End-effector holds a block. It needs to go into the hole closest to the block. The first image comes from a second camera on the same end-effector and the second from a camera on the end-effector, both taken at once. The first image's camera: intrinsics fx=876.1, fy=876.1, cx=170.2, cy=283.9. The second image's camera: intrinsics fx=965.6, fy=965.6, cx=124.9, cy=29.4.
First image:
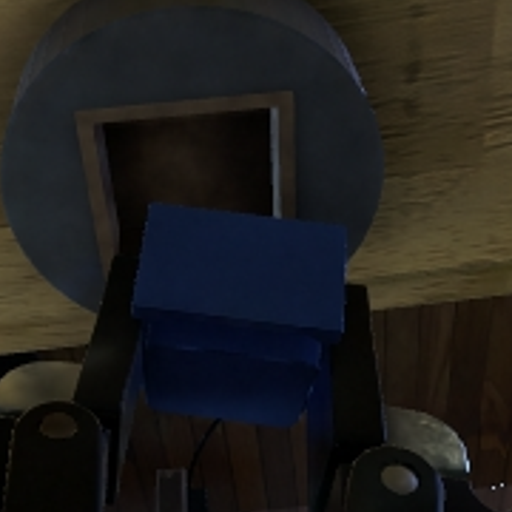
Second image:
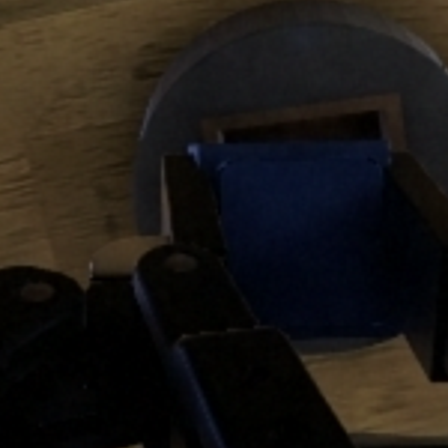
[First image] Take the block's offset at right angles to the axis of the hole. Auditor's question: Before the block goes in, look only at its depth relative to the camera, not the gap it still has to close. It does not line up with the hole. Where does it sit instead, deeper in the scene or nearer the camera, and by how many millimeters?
Deeper in the scene, 3.4 mm
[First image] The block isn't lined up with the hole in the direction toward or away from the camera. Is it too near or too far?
Too far
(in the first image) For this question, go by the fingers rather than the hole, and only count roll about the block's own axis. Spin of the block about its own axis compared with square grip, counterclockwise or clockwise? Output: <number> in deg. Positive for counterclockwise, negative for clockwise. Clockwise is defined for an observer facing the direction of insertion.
1
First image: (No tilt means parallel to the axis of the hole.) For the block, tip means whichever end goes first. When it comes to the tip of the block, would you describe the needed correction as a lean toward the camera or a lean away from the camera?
Away
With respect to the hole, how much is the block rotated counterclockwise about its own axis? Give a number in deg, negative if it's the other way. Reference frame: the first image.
-8
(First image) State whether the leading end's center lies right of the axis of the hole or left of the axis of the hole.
Right
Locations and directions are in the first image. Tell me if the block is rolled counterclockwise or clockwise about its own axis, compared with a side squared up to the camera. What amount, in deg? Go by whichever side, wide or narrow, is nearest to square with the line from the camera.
Clockwise, 2°
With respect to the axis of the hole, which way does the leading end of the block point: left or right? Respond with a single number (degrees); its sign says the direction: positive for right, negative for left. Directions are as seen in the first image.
11
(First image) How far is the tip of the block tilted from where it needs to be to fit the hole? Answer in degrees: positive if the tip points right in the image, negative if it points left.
+11°
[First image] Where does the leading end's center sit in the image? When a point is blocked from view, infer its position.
(239, 264)
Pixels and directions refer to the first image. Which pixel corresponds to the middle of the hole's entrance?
(192, 193)
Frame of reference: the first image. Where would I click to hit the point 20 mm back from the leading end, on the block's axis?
(228, 368)
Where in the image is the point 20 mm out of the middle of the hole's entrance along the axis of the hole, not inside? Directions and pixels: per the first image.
(195, 256)
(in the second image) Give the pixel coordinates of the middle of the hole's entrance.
(311, 197)
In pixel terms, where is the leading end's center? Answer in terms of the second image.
(277, 229)
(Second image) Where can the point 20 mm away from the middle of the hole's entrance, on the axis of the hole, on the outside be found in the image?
(321, 243)
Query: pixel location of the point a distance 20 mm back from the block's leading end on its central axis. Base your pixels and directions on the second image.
(299, 240)
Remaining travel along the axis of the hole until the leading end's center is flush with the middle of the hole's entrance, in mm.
19.1 mm
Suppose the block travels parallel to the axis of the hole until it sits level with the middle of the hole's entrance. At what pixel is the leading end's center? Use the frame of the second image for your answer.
(272, 186)
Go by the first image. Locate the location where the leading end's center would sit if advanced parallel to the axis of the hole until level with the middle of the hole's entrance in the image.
(231, 204)
